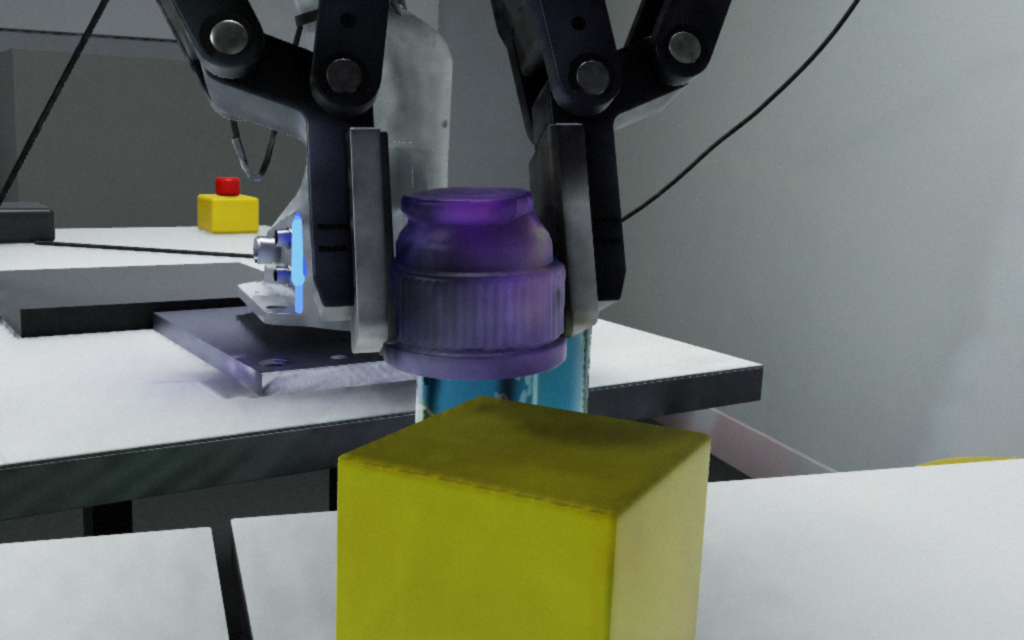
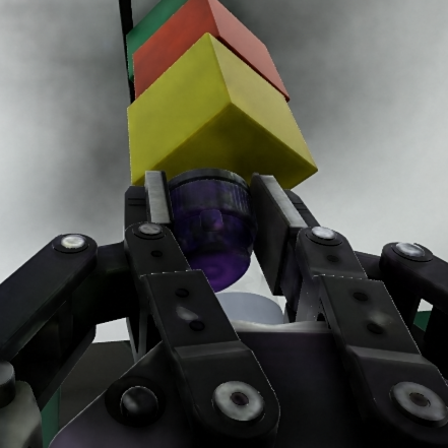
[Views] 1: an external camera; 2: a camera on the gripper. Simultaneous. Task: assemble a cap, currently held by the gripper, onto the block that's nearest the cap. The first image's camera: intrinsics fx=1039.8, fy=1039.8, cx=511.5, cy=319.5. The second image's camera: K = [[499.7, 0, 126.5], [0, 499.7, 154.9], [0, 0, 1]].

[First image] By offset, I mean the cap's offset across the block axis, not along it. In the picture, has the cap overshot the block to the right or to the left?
It has overshot to the left.
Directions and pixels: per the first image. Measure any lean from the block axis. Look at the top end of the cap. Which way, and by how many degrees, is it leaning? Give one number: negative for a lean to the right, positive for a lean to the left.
+2°
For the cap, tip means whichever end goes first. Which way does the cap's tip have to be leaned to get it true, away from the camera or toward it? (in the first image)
Toward
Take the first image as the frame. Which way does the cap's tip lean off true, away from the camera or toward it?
Away
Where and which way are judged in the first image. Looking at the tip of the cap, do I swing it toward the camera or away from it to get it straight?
Toward
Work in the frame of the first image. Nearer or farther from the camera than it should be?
farther
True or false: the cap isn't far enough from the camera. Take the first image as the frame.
False
